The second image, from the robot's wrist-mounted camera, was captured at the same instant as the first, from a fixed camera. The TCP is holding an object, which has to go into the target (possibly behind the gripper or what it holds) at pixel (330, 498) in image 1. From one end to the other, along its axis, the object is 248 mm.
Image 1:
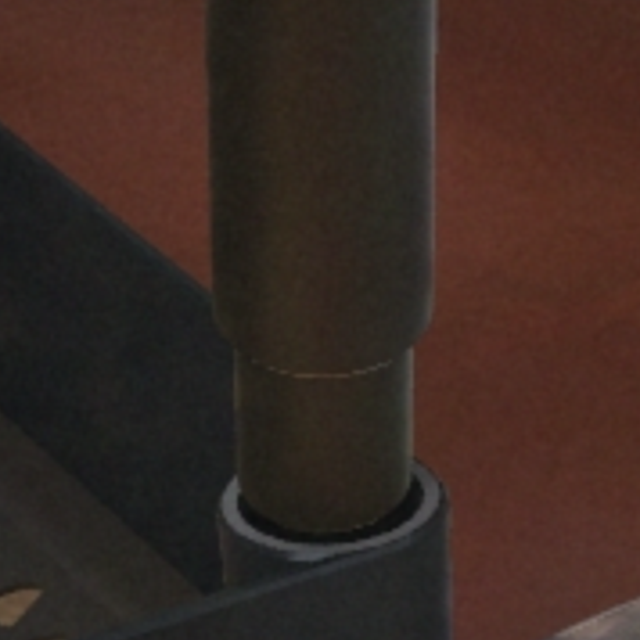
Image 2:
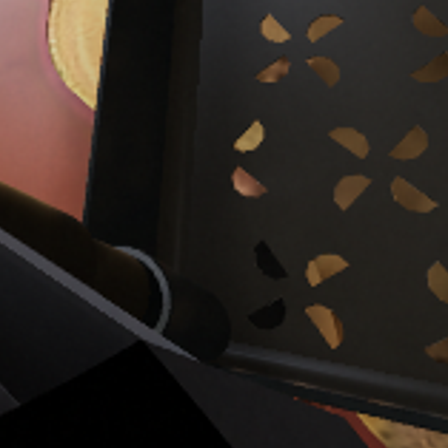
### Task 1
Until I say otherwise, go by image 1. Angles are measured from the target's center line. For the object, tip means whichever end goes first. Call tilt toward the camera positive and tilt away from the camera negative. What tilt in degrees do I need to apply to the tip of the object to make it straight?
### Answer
+11.4°

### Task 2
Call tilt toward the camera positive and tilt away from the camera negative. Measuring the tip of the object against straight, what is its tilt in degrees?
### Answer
-11.4°

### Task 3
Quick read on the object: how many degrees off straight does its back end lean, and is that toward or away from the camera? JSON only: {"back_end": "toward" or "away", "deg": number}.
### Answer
{"back_end": "toward", "deg": 11.4}

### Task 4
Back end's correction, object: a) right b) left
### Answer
b
